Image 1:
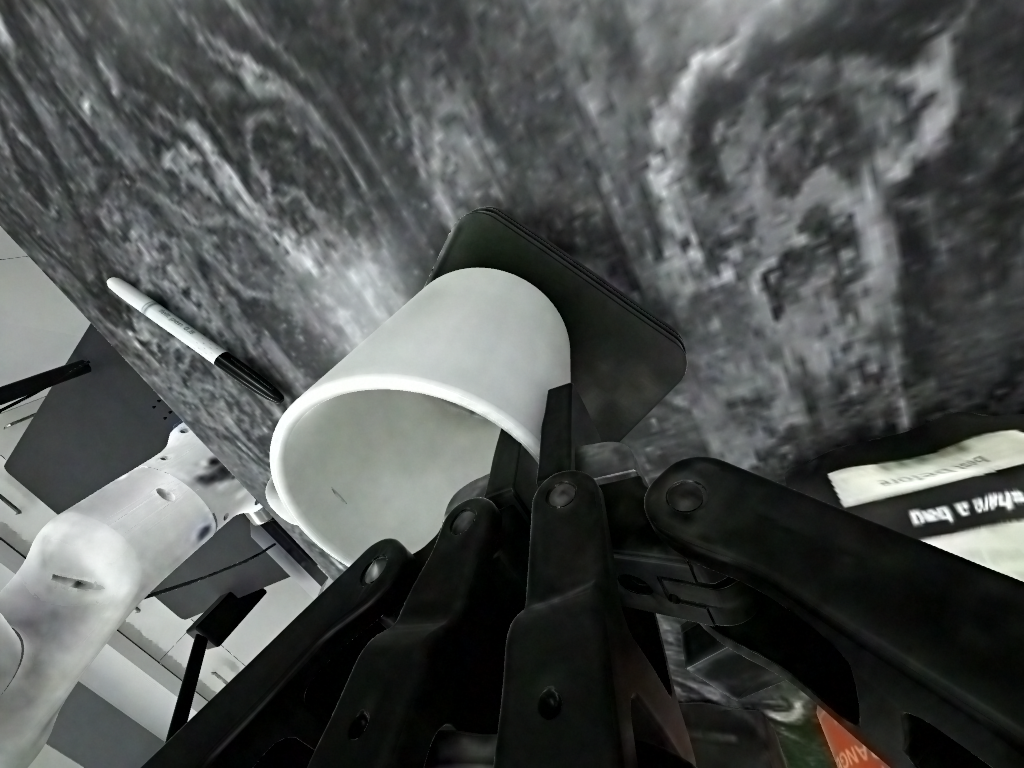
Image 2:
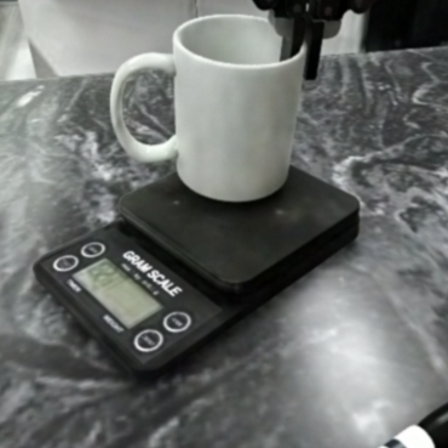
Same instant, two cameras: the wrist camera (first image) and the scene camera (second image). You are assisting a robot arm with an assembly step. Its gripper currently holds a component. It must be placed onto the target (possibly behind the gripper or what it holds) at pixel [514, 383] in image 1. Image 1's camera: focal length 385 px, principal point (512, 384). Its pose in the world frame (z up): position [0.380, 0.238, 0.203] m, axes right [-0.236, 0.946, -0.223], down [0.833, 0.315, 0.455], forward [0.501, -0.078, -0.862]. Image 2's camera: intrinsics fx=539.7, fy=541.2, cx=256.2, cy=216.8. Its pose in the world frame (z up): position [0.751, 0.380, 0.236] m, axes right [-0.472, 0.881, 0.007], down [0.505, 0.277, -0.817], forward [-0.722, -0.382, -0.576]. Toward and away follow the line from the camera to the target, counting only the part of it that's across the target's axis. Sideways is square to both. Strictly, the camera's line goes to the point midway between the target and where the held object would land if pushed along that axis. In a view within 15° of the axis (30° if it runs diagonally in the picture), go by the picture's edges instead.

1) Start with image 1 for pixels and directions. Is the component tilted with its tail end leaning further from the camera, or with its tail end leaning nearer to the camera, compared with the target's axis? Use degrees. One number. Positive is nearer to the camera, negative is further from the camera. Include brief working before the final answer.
Leading end at (485, 351)
50 mm back along its center line: (459, 411)
If it were straight, that would be at (447, 403)
The difference has a component of 0.9 px further from the camera
At about 2.18 px/mm, that's 0.9 / 2.18 = 0.4 mm
Its tail end leans asin(0.4 / 50) = 0° that way
Answer: 0
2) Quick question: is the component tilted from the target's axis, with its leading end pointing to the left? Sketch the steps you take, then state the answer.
Leading end at (485, 351)
50 mm back along its center line: (459, 411)
If it were straight, that would be at (447, 403)
The difference has a component of 14.6 px to the right
At about 2.74 px/mm, that's 14.6 / 2.74 = 5.3 mm
Its tail end leans asin(5.3 / 50) = 6° that way, so its leading end points to the left
Answer: Yes
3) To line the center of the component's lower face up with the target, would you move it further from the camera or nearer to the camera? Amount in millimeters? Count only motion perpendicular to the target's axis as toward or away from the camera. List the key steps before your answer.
Image 1: leading end at (485, 351), target at (514, 383)
Image 2: leading end at (232, 169), target at (239, 200)
Let g be the gap along the axis, d the offset away from image 1's camera, and s the offset to the right in image 1
s ≈ -20.5 mm
In image 1 it looks -8.3 mm out along the axis: 0.5 g + 0.86 d + 0.09 s = -8.3
In image 2 it looks 22.9 mm out along the axis: 0.83 g - 0.4 d - 0.38 s = 22.9
Solving: g = 11.4 mm, d = -14.1 mm
Answer: Further, 14.1 mm
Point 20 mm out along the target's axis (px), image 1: (504, 403)
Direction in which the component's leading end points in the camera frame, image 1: [0.13, -0.51, 0.85]
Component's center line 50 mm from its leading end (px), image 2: (236, 106)
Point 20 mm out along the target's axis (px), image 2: (239, 175)
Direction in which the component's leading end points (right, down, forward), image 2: [-0.08, 0.77, 0.64]
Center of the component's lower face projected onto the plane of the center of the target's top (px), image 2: (232, 182)
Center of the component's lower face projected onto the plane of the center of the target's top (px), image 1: (492, 342)
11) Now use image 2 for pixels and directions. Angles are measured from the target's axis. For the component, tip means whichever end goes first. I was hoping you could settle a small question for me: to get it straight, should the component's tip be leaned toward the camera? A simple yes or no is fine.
Yes
